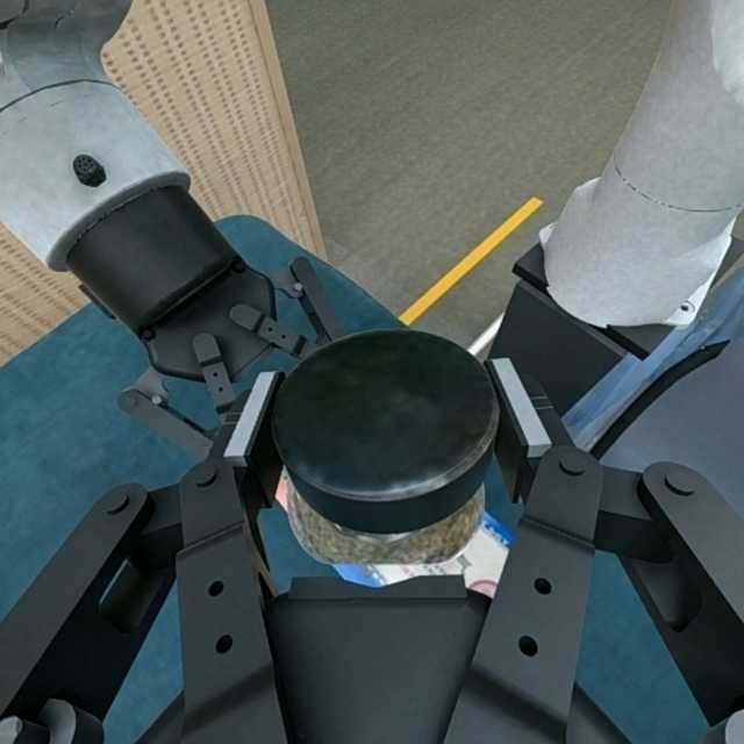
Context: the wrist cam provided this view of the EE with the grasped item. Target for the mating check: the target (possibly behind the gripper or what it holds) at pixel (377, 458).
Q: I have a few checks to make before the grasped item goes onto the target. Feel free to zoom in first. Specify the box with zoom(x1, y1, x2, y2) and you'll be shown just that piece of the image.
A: zoom(210, 340, 590, 720)
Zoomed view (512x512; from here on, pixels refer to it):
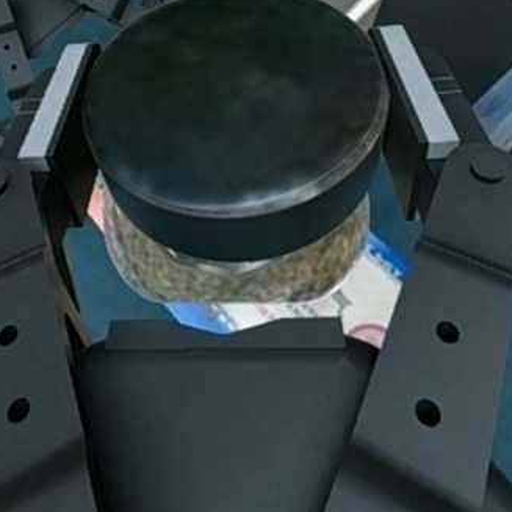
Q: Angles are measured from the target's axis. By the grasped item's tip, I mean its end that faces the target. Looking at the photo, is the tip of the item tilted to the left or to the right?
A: To the right.
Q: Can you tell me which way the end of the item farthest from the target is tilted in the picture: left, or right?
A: Left
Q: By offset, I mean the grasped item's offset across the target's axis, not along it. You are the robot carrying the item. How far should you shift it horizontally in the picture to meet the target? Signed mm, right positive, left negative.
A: -5 mm
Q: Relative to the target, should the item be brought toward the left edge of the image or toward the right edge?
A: It should be brought toward the left edge.
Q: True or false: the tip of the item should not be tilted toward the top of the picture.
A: False
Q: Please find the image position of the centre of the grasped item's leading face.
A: [238, 132]
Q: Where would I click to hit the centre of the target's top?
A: [225, 160]
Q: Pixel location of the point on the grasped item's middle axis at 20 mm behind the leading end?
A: [231, 74]
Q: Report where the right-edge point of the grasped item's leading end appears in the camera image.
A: [377, 125]
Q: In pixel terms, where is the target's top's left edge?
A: [120, 162]
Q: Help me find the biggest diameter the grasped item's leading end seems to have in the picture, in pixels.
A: 276 px
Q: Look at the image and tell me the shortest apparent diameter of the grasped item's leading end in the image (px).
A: 223 px
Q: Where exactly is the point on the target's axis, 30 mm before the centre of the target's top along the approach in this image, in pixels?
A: [217, 127]
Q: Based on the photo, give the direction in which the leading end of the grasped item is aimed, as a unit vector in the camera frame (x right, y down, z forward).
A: [0.11, 0.73, 0.67]
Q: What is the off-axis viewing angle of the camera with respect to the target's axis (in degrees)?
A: 14.6°
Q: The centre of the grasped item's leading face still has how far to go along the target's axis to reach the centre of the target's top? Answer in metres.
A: Can't tell exactly from nearly end-on: probably 0.015 to 0.031 m. A look from the side would settle it.
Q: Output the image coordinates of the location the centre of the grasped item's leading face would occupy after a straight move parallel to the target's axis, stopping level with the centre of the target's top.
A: [241, 155]
